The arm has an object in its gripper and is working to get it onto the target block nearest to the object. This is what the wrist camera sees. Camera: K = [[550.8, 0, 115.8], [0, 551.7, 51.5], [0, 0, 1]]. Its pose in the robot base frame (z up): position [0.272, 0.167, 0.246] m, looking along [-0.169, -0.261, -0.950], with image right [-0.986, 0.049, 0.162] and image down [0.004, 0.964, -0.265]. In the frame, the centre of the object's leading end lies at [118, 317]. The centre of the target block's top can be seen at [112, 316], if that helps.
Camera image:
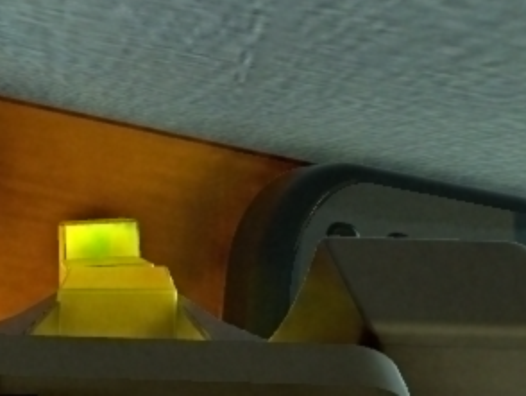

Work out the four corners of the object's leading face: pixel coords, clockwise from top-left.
[68, 265], [168, 265], [170, 371], [66, 371]

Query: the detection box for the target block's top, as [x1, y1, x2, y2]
[65, 261, 160, 376]

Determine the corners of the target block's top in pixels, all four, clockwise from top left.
[65, 267], [154, 261], [160, 366], [67, 376]

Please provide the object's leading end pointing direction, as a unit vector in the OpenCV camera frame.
[0.01, 0.19, 0.98]

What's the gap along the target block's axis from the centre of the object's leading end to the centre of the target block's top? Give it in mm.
Unclear from nearly end-on: about 7 to 27 mm. A side view would settle it.

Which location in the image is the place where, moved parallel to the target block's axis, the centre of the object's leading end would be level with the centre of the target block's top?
[111, 308]

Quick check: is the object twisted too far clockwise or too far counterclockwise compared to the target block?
clockwise

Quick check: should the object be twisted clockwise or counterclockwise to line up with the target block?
counterclockwise

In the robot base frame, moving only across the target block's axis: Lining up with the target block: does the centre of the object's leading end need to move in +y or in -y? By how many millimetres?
2.3 mm +y

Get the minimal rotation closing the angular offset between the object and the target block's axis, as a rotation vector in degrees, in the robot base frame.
[4, -10, 0]

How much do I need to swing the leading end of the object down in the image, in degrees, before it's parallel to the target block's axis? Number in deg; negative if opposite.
5

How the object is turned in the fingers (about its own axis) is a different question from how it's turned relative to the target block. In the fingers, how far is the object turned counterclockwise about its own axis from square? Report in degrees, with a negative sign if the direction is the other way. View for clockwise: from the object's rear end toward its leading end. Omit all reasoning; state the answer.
1

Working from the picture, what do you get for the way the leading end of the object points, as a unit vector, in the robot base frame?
[-0.18, -0.08, -0.98]

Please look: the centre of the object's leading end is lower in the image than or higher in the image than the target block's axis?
higher

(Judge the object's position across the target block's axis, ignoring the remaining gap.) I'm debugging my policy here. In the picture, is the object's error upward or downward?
Upward

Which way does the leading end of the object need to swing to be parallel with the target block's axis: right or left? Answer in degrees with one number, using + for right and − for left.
-10

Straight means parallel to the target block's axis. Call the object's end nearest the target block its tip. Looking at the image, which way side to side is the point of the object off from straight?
Right

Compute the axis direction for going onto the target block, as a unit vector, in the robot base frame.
[0.00, 0.00, -1.00]
